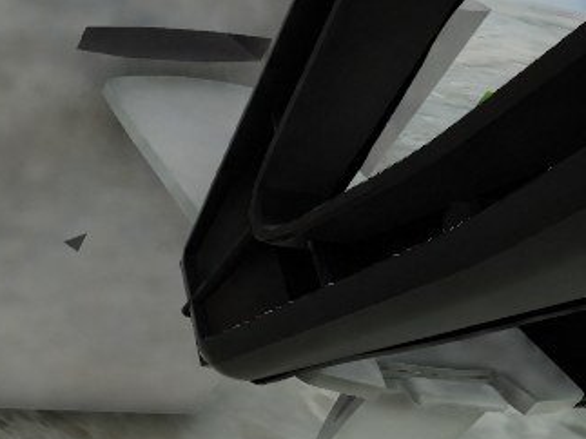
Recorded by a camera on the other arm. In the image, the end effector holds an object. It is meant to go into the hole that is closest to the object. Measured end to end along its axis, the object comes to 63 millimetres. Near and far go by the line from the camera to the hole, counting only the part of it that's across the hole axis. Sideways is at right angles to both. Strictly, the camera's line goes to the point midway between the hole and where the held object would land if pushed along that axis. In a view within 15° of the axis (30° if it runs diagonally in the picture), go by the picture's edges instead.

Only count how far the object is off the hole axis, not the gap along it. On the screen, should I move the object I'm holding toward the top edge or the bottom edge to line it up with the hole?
top
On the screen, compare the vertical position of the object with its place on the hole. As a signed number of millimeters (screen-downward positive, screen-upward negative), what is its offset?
+2.5 mm
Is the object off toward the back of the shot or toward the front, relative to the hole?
Toward the back
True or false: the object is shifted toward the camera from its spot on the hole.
False
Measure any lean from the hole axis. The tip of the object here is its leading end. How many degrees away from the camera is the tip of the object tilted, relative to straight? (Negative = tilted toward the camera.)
5°
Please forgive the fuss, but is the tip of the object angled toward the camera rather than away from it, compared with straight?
No
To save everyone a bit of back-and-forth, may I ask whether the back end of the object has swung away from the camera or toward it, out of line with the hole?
Toward
